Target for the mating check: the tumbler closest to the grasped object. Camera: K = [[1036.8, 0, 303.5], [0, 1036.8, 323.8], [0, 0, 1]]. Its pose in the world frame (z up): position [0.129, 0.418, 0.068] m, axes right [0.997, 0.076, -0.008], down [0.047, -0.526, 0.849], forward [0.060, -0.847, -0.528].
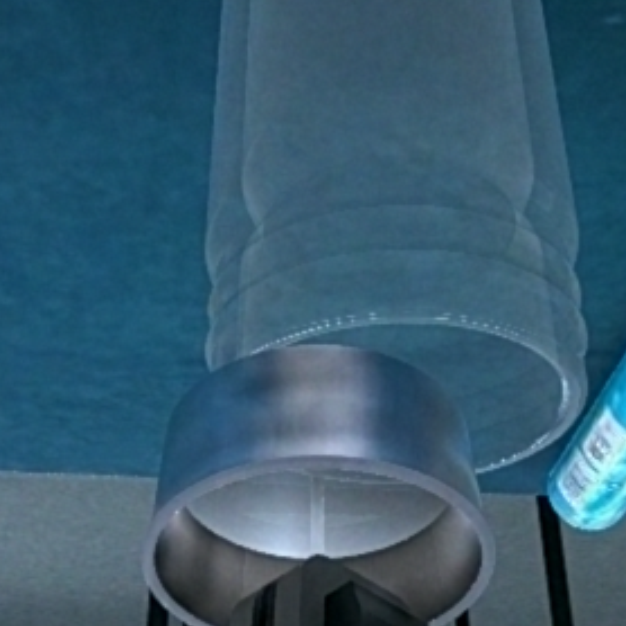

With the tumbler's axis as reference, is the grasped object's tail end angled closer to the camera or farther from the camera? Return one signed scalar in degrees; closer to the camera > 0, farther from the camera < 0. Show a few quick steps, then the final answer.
Leading end at [316, 448]
10 mm back along its center line: [317, 501]
If it were straight, that would be at [316, 508]
The difference has a component of 5.8 px closer to the camera
At about 2.52 px/mm, that's 5.8 / 2.52 = 2.3 mm
Its tail end leans asin(2.3 / 10) = 13° that way, so its leading end points farther from the camera
Answer: 13
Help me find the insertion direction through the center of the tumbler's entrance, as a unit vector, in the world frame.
[0.00, 0.00, -1.00]
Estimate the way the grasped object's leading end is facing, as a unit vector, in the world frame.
[0.01, -0.23, -0.97]
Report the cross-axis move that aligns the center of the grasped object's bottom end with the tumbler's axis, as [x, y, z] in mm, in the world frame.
[13.4, -2.3, 0.0]
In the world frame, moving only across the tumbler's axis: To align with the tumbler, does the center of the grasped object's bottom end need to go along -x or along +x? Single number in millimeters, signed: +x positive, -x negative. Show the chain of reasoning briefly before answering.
Move right ≈ 13.0 mm, along [0.99, 0.13, 0.00]
Move farther from the camera ≈ 4.0 mm, along [0.13, -0.99, 0.00]
x: 13.0 × 0.99 + 4.0 × 0.13 = 13.4 mm
Answer: 13.4
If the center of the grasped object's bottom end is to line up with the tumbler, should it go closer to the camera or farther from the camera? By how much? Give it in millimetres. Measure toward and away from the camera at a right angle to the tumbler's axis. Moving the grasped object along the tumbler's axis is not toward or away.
4.0 mm farther
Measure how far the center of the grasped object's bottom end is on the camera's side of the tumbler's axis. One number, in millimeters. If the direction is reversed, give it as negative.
4.0
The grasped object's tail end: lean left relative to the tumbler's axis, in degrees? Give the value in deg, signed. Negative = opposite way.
-1
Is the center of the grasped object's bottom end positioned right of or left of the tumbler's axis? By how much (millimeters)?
13.0 mm left
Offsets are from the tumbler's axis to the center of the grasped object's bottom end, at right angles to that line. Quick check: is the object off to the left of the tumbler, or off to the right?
It's off to the left.
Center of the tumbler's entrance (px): [396, 412]
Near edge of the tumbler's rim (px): [400, 324]
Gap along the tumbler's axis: 8.2 mm
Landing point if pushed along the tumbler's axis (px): [316, 402]
